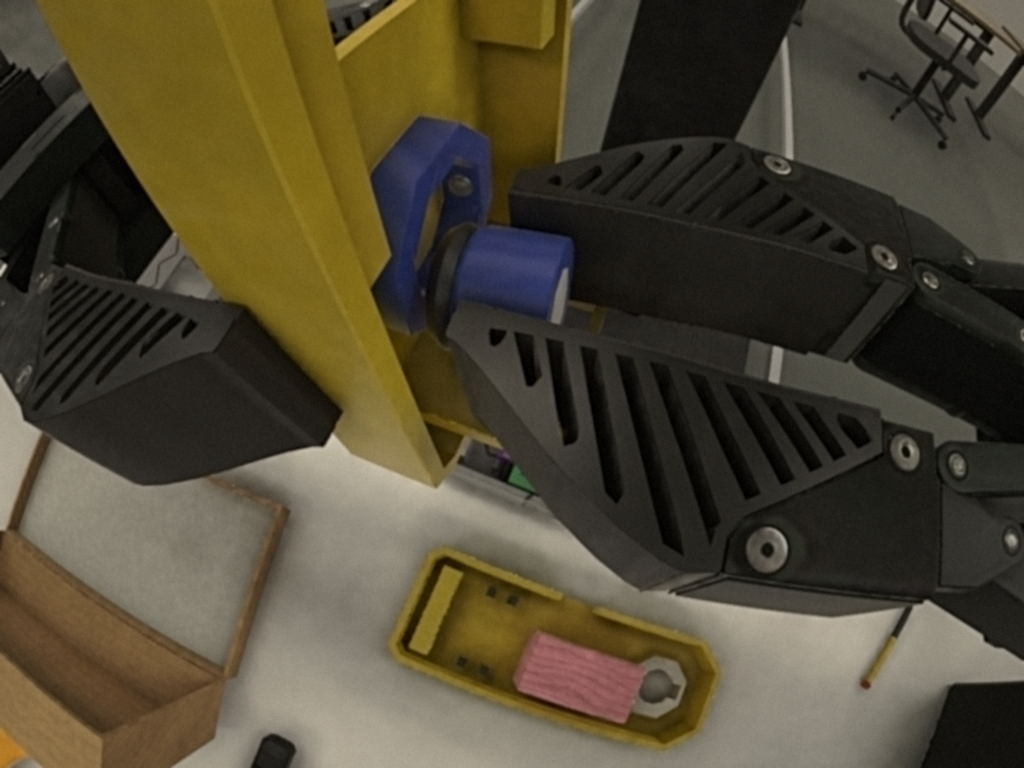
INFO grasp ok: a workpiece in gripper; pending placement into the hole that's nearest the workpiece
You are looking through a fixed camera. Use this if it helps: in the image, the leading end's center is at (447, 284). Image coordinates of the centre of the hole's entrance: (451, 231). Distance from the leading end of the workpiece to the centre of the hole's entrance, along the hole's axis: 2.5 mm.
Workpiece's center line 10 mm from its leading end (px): (503, 294)
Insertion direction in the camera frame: [-0.94, -0.31, 0.16]
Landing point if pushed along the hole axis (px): (434, 280)
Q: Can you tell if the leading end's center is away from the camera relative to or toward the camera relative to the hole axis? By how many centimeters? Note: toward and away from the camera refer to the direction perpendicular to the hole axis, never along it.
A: 0.16 cm toward
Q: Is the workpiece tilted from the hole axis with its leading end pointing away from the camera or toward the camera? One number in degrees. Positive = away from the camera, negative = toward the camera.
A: 1
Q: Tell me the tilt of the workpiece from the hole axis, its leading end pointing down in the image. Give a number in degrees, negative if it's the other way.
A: 6
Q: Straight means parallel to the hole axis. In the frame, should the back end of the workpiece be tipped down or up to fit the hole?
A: down
